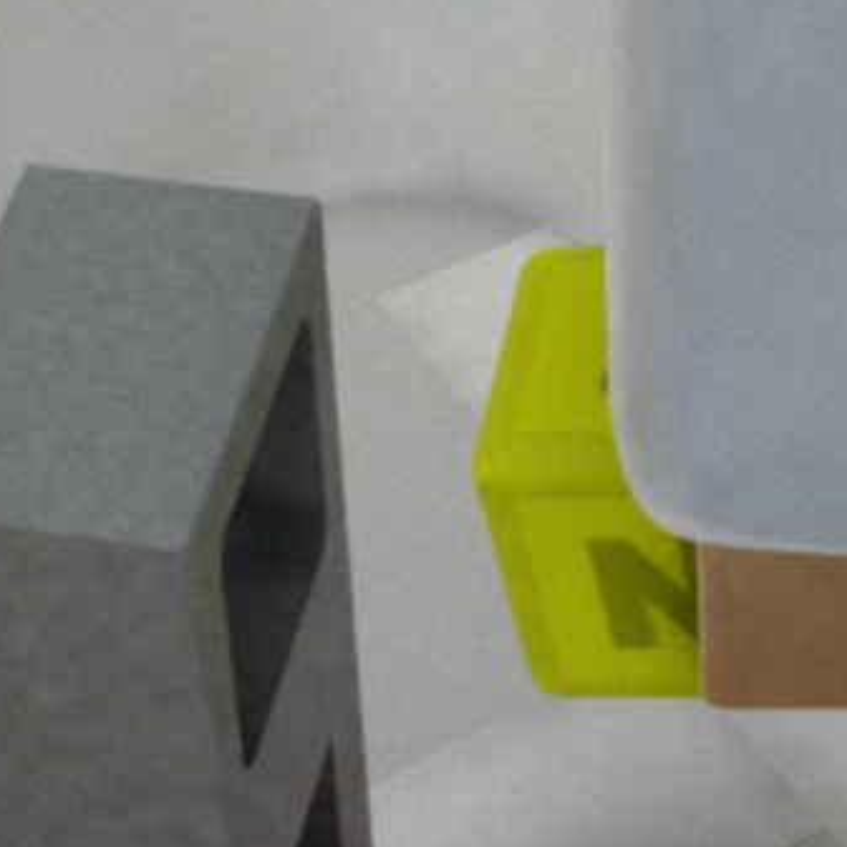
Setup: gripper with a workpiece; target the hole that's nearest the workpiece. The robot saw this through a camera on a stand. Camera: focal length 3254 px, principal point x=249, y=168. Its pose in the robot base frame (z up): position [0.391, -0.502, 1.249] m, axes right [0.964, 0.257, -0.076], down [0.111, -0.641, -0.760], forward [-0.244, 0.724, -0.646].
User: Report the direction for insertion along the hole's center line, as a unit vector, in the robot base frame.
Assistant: [-1.00, 0.00, 0.00]

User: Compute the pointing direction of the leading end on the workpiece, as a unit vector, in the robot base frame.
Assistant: [-0.98, -0.03, -0.18]

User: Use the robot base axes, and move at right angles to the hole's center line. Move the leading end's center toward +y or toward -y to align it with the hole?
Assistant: +y

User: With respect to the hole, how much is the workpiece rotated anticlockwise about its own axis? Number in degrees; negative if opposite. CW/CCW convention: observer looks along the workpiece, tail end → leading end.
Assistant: -1

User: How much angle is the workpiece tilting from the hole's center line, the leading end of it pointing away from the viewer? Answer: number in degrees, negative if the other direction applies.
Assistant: 7

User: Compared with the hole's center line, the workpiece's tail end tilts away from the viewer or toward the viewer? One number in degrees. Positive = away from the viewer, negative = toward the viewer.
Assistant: -7

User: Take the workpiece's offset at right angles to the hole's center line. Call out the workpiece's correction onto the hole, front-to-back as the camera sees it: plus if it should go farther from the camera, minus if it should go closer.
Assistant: +13.6 mm

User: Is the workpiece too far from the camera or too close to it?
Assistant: Too close to the camera, by 13.6 mm.

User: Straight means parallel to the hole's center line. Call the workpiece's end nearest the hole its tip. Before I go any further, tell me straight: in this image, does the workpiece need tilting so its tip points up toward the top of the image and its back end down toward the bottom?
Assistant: Yes

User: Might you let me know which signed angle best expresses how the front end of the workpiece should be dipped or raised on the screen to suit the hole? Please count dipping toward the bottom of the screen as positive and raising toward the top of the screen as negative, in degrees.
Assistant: -8°
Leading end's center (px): x=524, y=471
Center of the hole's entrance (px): x=277, y=543
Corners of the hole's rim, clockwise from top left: x=308, y=302, x=328, y=538, x=245, y=785, x=218, y=548
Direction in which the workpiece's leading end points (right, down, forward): [-0.94, 0.05, 0.33]
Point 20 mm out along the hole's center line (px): x=458, y=569
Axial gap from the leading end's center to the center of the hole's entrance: 27.7 mm
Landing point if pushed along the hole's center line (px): x=262, y=435
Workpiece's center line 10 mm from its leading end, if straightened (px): x=621, y=484
